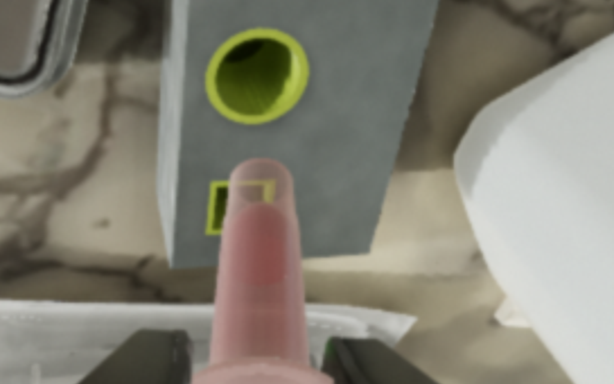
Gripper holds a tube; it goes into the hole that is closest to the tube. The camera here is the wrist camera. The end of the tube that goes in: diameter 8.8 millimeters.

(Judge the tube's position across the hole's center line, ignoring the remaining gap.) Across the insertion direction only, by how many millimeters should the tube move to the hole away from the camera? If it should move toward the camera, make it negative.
-2.2 mm
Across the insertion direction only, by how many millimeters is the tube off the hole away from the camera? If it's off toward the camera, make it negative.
+2.2 mm
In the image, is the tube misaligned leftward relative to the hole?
Yes
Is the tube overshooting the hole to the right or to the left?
left
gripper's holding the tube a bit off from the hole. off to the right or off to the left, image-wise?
to the left
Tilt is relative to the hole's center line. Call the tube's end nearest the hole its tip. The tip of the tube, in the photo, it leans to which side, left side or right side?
right
